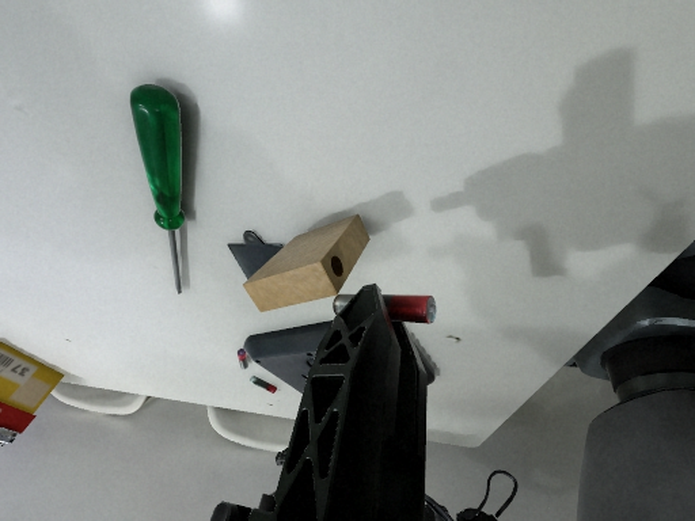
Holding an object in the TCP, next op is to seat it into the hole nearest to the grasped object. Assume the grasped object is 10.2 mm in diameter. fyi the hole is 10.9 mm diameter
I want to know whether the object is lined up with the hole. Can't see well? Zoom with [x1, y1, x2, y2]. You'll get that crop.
[250, 210, 450, 410]
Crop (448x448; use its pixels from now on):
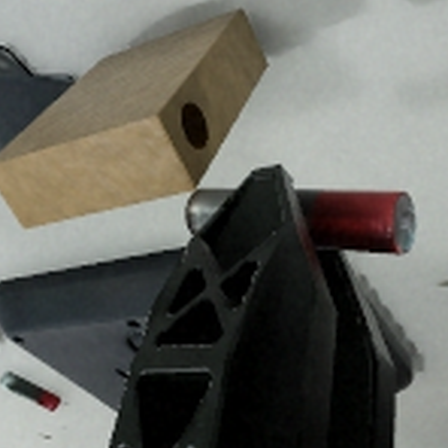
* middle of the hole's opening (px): [194, 125]
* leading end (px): [199, 213]
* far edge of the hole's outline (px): [206, 124]
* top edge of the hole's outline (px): [189, 102]
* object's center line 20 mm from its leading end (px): [283, 217]
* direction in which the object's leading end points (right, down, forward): [-0.79, 0.06, 0.61]
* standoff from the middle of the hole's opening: 4.1 mm
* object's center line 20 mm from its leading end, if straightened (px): [289, 194]
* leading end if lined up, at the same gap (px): [210, 121]
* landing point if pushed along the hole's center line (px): [182, 216]

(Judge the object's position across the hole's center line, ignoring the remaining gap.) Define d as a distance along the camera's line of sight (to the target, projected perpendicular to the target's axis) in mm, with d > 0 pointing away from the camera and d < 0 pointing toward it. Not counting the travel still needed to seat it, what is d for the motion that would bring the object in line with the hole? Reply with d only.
13.8

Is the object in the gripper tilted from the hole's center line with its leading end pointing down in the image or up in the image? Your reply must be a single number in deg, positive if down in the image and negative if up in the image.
-10

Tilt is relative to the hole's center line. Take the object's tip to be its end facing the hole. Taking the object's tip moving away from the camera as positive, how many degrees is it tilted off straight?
10°

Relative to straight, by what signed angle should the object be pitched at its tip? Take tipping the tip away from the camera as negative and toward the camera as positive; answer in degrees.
+10°
